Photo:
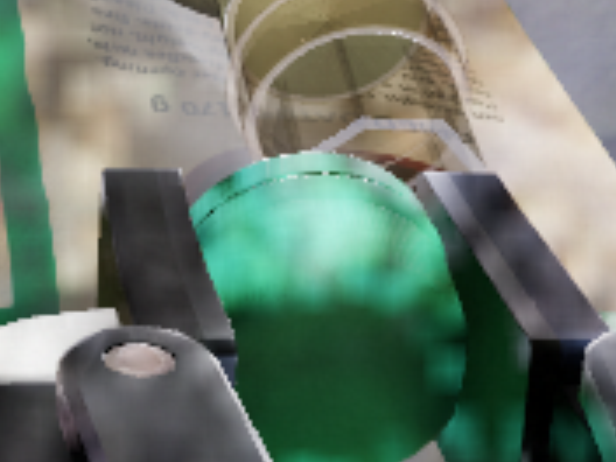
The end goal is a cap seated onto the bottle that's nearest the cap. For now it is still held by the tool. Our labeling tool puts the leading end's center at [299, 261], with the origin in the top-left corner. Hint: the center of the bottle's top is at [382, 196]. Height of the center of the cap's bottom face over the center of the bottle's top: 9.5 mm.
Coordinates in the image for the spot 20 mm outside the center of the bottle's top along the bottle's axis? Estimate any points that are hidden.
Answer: [426, 340]
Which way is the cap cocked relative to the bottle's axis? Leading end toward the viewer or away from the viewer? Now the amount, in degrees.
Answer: 5° away
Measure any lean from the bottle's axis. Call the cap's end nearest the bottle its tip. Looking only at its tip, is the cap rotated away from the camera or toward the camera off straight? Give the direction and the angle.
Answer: Away from the camera, 5°
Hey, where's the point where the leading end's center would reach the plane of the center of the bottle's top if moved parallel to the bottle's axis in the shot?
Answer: [283, 195]
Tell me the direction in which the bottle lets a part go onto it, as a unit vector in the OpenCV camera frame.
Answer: [-0.08, -0.63, 0.77]
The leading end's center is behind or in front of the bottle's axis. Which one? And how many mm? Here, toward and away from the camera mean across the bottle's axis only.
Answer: 3.5 mm in front
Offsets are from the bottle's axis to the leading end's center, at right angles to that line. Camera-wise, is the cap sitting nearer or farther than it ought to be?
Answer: nearer
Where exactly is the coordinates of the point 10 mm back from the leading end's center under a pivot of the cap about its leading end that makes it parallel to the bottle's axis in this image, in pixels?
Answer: [317, 336]
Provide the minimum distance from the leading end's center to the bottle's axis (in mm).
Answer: 9.9
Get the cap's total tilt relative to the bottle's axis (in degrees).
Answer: 5
